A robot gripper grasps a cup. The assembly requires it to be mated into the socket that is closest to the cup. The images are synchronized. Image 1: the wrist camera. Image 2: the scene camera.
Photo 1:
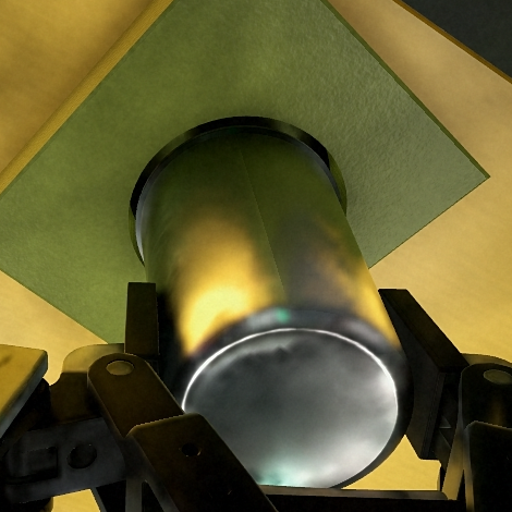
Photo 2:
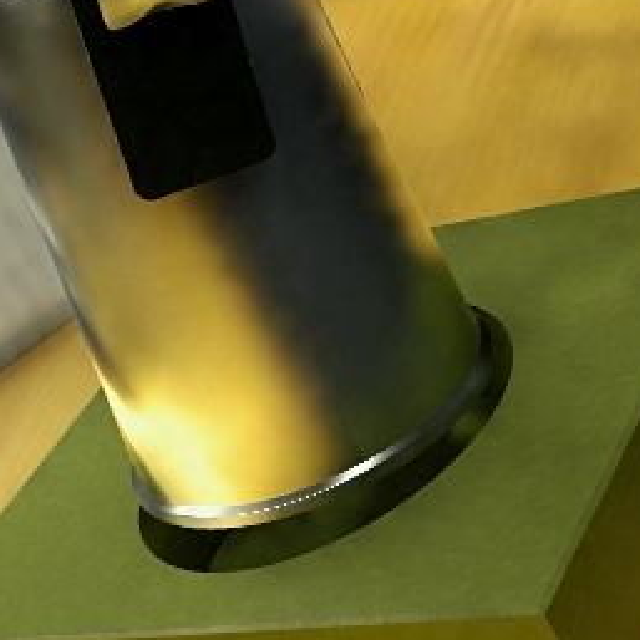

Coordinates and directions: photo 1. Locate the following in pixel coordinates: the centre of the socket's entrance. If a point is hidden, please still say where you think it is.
(236, 218)

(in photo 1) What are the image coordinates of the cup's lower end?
(237, 224)

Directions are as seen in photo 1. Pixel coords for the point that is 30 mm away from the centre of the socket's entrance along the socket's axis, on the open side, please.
(250, 271)

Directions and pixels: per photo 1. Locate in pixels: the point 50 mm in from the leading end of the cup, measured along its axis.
(259, 307)

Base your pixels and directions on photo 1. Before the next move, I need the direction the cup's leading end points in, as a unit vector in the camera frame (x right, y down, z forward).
[0.03, -0.46, 0.89]

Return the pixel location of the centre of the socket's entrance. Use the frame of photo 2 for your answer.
(322, 428)

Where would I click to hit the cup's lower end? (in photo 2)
(313, 410)

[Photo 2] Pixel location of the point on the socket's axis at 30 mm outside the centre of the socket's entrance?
(240, 286)

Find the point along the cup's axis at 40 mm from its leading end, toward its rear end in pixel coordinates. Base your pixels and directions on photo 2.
(222, 205)

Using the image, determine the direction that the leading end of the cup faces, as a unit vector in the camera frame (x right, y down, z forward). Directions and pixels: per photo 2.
[0.37, 0.88, 0.30]

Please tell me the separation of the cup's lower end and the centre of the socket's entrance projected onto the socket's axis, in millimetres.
3.6 mm

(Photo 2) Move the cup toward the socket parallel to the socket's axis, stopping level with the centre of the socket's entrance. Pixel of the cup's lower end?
(322, 427)

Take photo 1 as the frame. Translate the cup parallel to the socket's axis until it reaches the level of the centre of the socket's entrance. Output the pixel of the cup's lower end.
(235, 218)

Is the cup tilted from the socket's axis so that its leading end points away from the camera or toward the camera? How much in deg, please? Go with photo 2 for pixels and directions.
Toward, 1°

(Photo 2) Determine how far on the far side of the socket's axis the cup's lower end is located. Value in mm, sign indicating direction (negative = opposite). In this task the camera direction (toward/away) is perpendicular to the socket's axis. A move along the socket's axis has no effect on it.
0.3

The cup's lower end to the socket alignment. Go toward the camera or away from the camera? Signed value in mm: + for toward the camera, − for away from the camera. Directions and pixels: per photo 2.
0.3

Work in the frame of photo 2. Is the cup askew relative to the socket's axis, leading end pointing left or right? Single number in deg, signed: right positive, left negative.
-5
